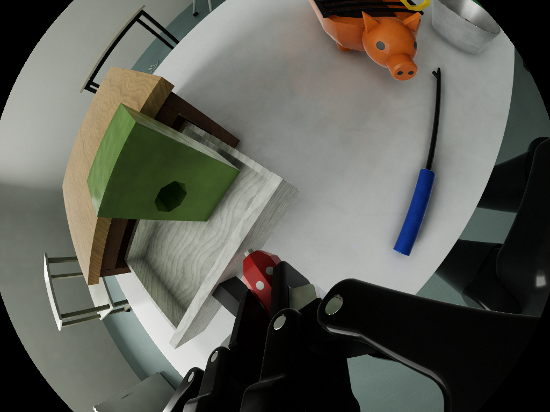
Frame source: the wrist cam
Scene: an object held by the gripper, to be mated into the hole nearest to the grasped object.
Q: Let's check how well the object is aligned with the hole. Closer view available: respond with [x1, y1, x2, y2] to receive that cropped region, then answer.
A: [150, 120, 330, 300]
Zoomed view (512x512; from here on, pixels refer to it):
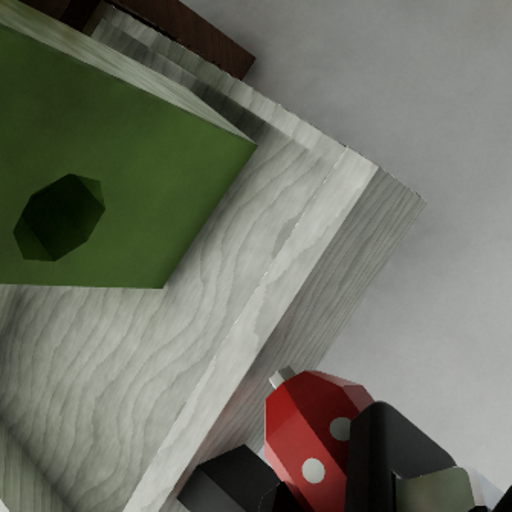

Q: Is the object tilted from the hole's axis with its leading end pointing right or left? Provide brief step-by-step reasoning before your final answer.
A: Leading end at (279, 373)
20 mm back along its center line: (336, 453)
If it were straight, that would be at (353, 441)
The difference has a component of 20.4 px left
At about 5.16 px/mm, that's 20.4 / 5.16 = 4.0 mm
Its tail end leans asin(4.0 / 20) = 12° that way, so its leading end points right
So: Right

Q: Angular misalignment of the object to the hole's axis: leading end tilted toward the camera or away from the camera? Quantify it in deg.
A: Away, 6 degrees

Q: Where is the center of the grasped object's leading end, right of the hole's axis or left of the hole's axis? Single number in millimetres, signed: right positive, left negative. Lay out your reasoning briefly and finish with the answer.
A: Leading end at (279, 373), hole at (61, 219)
Gap along the axis ≈ 55.5 mm
Pushed straight in, it lands at (122, 213)
Its miss has a component of 50.9 px right
Scale that way ≈ 4.3 px/mm
Offset = 50.9 / 4.3 = 11.8 mm
So: +11.8

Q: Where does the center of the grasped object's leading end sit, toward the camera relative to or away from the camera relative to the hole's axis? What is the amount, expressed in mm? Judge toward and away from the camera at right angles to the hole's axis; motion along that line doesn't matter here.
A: Away, 13.4 mm

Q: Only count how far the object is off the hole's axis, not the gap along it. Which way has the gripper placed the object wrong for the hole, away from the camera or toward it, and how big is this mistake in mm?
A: Away from the camera, 13.4 mm.

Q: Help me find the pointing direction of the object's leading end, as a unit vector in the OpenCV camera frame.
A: [-0.58, -0.68, 0.45]

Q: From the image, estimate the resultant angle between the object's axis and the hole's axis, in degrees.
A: 13 degrees
